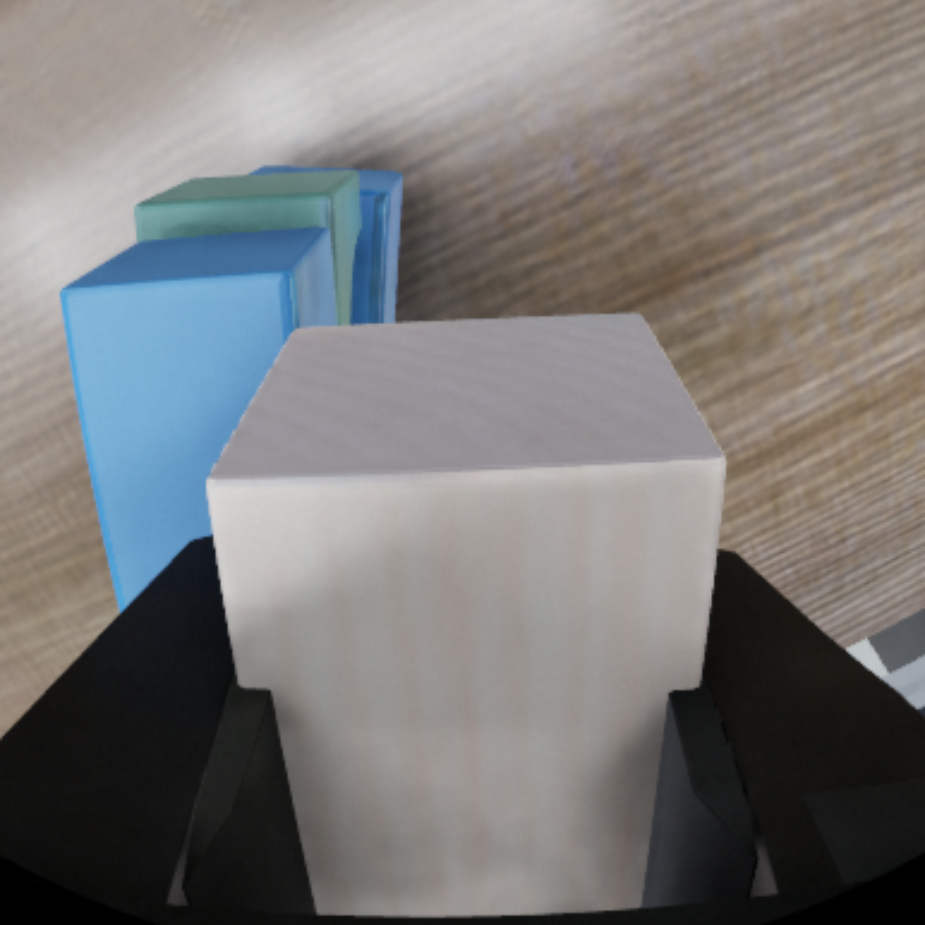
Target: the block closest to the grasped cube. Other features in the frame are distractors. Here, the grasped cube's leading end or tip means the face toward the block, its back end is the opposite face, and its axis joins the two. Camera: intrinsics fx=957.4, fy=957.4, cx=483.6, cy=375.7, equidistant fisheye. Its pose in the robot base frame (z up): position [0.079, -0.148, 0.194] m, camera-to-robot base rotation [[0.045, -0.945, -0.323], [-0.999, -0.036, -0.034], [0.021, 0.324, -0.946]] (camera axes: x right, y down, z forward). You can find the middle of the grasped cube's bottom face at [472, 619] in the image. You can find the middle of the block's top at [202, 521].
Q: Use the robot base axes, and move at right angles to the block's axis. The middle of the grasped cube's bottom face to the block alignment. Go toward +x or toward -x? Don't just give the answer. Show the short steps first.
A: Move to the right ≈ -31.0 mm, along [-0.25, -0.97, 0.00]
Move away from the viewer ≈ 13.4 mm, along [-0.97, 0.25, 0.00]
x: -31.0 × -0.25 + 13.4 × -0.97 = -5.2 mm
Final answer: -x

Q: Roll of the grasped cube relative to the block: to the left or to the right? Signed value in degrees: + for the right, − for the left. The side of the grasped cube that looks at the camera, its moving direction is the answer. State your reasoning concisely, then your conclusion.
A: Across its leading end, its midline runs from [319, 619] to [625, 614]
Matched to the block, that would run from [320, 622] to [625, 612]
So it's rolled about 1° to the right
Final answer: 1

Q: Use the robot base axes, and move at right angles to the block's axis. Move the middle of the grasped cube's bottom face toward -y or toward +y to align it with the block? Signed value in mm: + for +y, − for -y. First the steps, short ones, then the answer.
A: Move to the right ≈ -31.0 mm, along [-0.25, -0.97, 0.00]
Move away from the viewer ≈ 13.4 mm, along [-0.97, 0.25, 0.00]
y: -31.0 × -0.97 + 13.4 × 0.25 = 33.4 mm
Final answer: 33.4

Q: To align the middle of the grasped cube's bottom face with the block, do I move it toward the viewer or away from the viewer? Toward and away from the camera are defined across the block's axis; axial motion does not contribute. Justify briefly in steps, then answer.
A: Leading end at [472, 619], block at [202, 521]
Gap along the axis ≈ 26.9 mm
Pushed straight on, it lands at [470, 496]
Its miss has a component of 96.3 px toward the viewer
Scale that way ≈ 7.2 px/mm
Offset = 96.3 / 7.2 = 13.4 mm
Final answer: away

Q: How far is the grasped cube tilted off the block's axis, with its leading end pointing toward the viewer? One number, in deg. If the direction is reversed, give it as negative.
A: 1

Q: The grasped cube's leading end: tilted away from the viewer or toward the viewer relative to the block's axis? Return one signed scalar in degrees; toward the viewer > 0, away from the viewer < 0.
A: 1

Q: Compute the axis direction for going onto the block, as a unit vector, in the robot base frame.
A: [0.00, 0.00, -1.00]

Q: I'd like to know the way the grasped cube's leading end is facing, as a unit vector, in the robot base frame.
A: [0.02, 0.00, -1.00]
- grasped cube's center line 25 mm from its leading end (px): [474, 806]
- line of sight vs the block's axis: 32°
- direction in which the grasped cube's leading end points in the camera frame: [-0.02, -0.34, 0.94]
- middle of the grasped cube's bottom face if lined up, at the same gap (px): [140, 642]
